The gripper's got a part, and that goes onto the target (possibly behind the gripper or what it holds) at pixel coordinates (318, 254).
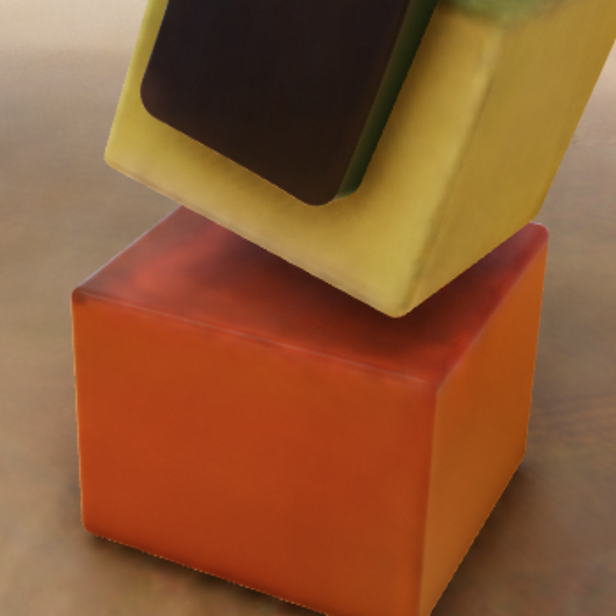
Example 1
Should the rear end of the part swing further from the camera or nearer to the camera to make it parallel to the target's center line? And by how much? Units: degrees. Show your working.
If it were straight, the part would be seen about 66° from end-on
It's seen about 63° from end-on
Its rear end leans 66 - 63 = 3° nearer to the camera, so its lower end points further from the camera
Final answer: 3° further
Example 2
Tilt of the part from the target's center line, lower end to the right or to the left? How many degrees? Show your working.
Lower end at (324, 194)
10 mm back along its center line: (348, 102)
If it were straight, that would be at (328, 97)
The difference has a component of 19.7 px to the right
At about 10.65 px/mm, that's 19.7 / 10.65 = 1.8 mm
Its rear end leans asin(1.8 / 10) = 10° that way, so its lower end points to the left
Final answer: 10° left
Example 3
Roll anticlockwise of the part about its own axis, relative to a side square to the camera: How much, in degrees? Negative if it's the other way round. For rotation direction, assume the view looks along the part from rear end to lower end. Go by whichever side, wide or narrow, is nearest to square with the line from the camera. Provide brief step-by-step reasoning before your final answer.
Across its lower end, its midline runs from (188, 125) to (476, 270)
Square to the camera, that would run from (157, 152) to (496, 237)
So it's rolled about 26° clockwise
Final answer: -26
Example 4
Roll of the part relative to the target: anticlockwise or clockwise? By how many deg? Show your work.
Across its lower end, its midline runs from (188, 125) to (476, 270)
Matched to the target, that would run from (174, 133) to (487, 260)
So it's rolled about 9° clockwise
Final answer: 9° clockwise
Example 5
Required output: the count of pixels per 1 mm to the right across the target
10.1
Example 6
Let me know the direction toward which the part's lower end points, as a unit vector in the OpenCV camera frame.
[-0.16, 0.84, 0.52]
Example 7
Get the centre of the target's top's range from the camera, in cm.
15.5 cm
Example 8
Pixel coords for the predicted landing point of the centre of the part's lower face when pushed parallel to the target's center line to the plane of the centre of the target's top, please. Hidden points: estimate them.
(322, 252)
